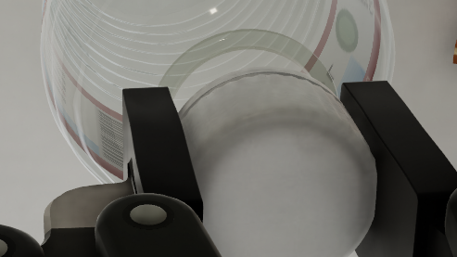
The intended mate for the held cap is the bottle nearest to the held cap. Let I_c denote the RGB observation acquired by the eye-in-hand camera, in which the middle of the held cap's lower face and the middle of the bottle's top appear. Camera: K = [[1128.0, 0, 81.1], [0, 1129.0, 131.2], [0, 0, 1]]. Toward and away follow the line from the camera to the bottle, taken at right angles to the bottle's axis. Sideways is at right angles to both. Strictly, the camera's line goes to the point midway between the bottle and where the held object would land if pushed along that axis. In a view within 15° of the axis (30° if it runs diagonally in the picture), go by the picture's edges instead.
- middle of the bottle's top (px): (245, 123)
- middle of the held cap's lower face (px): (259, 157)
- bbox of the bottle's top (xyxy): [150, 31, 341, 209]
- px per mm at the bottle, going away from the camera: 6.0
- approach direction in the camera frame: [-0.02, -0.37, 0.93]
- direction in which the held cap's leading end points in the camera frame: [-0.03, -0.38, 0.92]
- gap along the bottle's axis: 9 mm
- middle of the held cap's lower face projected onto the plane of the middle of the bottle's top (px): (249, 133)
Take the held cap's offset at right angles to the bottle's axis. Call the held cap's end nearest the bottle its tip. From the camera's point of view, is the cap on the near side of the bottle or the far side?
The far side.
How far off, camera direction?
2 mm too far from the camera.
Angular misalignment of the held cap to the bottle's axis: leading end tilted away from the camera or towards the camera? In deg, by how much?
1.1° towards
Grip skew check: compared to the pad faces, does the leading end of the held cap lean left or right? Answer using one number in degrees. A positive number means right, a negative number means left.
+1.0
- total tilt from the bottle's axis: 1.1°
